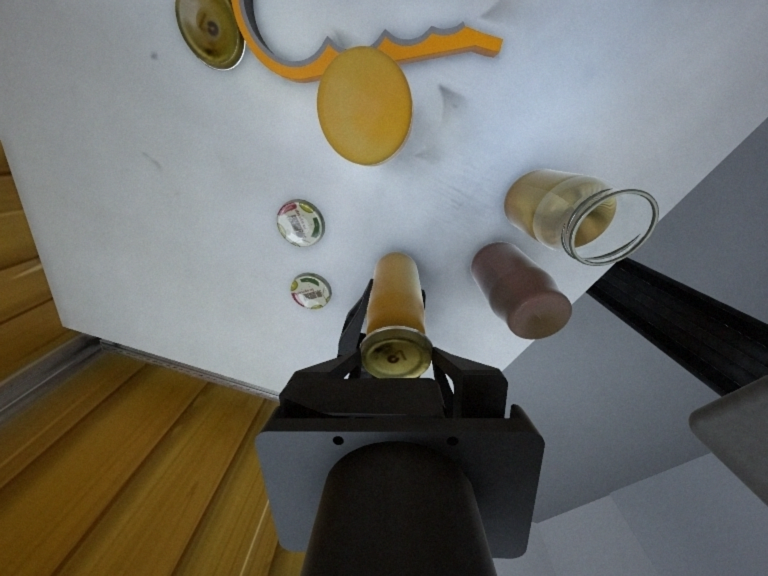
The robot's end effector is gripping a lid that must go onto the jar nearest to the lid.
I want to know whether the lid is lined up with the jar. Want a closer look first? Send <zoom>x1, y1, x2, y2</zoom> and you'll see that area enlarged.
<zoom>350, 290, 460, 400</zoom>
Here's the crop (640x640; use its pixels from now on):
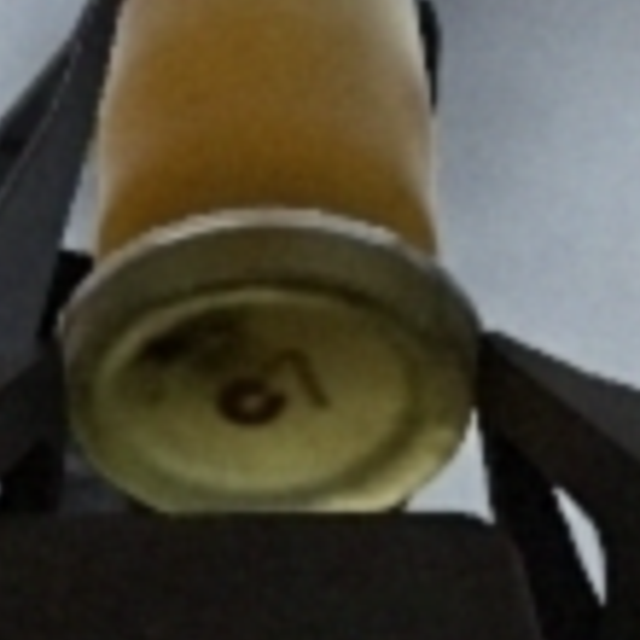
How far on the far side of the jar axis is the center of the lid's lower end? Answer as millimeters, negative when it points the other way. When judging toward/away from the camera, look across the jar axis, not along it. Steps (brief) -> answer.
Leading end at [269, 356], jar at [265, 292]
Gap along the axis ≈ 15.3 mm
Pushed straight on, it lands at [269, 280]
Its miss has a component of 12.0 px towards the camera
Scale that way ≈ 5.13 px/mm
Offset = 12.0 / 5.13 = 2.3 mm
Answer: -2.3
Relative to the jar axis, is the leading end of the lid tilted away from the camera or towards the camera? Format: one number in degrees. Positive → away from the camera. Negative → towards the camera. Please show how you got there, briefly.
Leading end at [269, 356]
10 mm back along its center line: [270, 416]
If it were straight, that would be at [268, 412]
The difference has a component of 4.1 px away from the camera
At about 5.39 px/mm, that's 4.1 / 5.39 = 0.8 mm
Its rear end leans asin(0.8 / 10) = 5° that way, so its leading end points towards the camera
Answer: -5
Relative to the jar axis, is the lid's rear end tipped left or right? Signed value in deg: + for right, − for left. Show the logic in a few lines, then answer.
Leading end at [269, 356]
10 mm back along its center line: [270, 416]
If it were straight, that would be at [268, 412]
The difference has a component of 1.5 px right
At about 7.61 px/mm, that's 1.5 / 7.61 = 0.2 mm
Its rear end leans asin(0.2 / 10) = 1° that way, so its leading end points left
Answer: 1
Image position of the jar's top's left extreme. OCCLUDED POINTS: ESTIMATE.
[102, 289]
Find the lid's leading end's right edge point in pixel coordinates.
[483, 357]
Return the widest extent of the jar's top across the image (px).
324 px
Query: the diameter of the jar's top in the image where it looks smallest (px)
243 px
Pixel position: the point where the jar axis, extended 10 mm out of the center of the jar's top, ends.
[265, 341]
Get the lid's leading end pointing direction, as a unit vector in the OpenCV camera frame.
[0.03, -0.57, 0.82]
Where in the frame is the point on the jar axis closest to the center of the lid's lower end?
[265, 369]
